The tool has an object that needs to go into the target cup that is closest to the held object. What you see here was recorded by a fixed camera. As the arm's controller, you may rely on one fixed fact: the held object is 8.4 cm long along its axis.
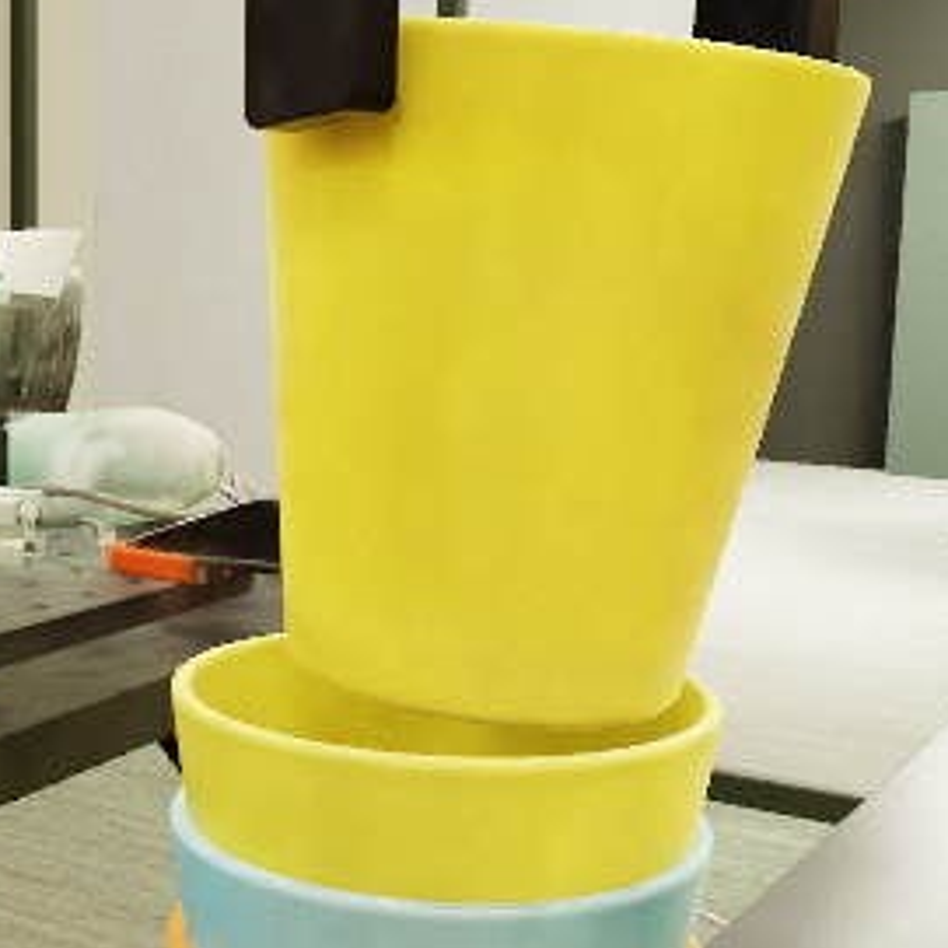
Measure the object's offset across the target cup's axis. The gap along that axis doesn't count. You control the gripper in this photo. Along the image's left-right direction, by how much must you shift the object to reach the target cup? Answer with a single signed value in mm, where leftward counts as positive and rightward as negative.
+4.9 mm

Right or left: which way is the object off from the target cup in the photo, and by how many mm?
Right, 4.9 mm

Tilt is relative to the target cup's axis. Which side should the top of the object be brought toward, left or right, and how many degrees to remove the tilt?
Left, 4°

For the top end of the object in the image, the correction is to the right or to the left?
left

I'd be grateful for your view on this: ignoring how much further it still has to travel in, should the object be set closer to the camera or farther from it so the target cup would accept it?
farther

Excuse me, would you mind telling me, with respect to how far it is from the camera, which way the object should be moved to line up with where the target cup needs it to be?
Farther from the camera

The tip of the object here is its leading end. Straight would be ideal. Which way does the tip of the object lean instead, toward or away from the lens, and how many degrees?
Away from the lens, 2°
